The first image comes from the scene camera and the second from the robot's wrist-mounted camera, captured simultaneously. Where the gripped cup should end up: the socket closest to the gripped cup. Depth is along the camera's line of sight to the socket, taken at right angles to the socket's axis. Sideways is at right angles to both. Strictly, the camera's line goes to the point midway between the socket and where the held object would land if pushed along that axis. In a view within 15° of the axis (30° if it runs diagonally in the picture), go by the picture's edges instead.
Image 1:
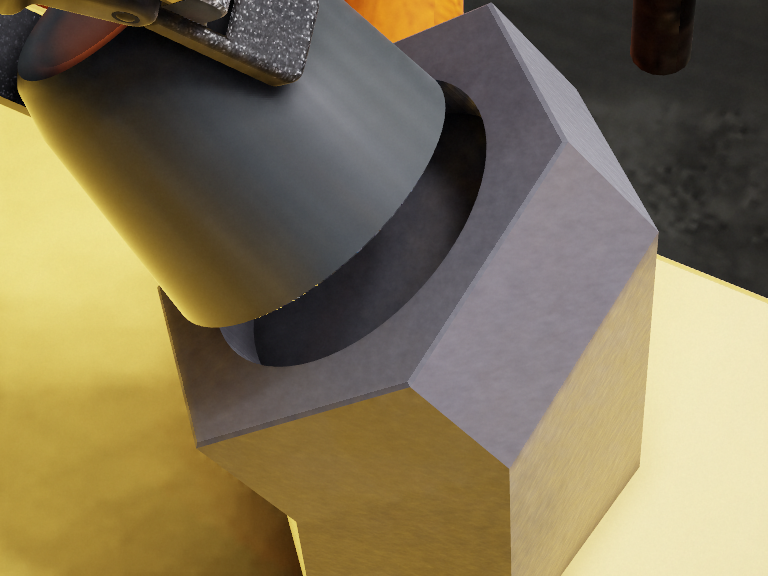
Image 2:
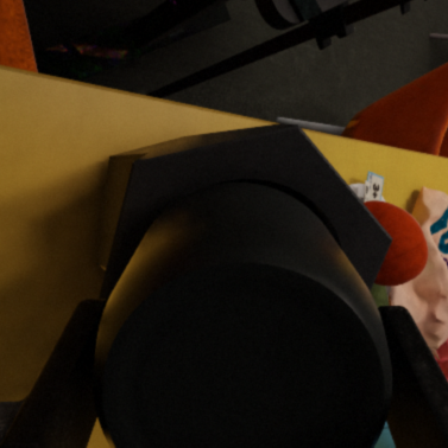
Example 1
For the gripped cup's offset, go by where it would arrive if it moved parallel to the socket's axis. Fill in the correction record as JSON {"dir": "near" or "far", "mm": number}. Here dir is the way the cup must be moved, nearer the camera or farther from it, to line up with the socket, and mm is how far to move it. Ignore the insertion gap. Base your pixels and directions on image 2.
{"dir": "far", "mm": 1}

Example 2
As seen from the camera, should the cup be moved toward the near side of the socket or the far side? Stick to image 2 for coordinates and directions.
far

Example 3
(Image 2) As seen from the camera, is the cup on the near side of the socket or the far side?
near

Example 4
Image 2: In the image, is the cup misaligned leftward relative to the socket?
Yes

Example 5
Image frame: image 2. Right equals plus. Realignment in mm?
4 mm

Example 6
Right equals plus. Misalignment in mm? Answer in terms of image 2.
-4 mm

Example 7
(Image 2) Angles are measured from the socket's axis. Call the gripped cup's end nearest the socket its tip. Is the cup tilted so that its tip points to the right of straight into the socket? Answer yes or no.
yes

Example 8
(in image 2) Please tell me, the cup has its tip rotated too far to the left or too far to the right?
Too far to the right.

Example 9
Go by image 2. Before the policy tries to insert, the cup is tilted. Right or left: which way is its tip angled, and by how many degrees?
Right, 3 degrees

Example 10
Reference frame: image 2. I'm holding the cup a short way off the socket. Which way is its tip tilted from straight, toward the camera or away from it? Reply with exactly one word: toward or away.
away

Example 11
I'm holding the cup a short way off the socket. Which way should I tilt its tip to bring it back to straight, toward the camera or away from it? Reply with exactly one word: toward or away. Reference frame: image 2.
toward
